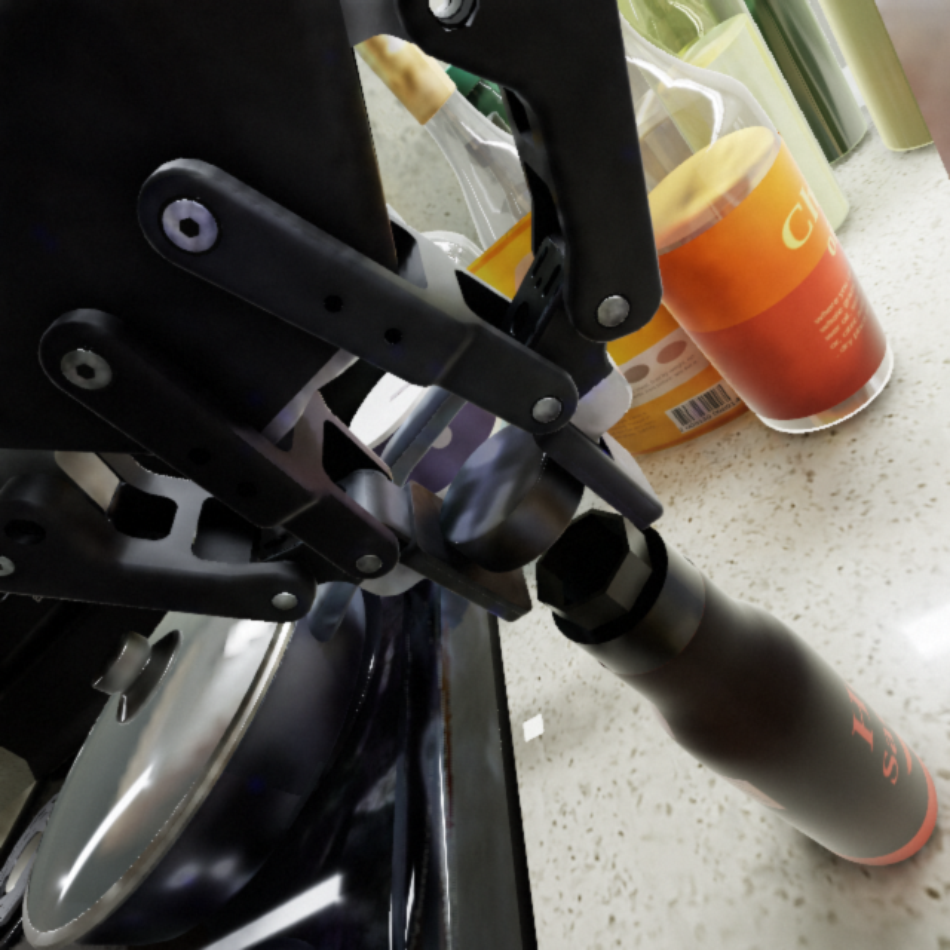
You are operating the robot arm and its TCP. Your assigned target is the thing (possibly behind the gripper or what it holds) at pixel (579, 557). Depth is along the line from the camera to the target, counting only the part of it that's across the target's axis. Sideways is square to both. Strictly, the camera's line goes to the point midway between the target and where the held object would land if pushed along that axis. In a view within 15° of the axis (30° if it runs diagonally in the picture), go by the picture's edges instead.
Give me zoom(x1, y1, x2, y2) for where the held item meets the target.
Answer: zoom(420, 420, 730, 730)
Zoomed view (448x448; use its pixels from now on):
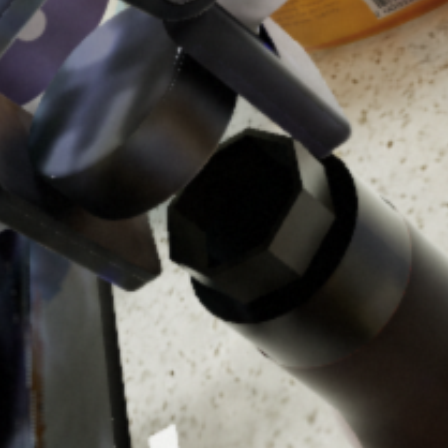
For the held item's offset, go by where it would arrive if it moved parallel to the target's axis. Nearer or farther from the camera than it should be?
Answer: farther
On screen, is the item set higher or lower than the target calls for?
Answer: higher
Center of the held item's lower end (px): (157, 129)
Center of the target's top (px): (230, 198)
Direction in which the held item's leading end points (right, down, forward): [0.70, 0.57, 0.43]
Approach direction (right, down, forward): [0.69, 0.57, 0.46]
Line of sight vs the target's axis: 51°
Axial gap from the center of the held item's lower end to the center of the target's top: 16 mm
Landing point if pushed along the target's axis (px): (220, 183)
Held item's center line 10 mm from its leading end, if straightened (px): (113, 93)
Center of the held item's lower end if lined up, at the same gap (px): (165, 144)
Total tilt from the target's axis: 2°
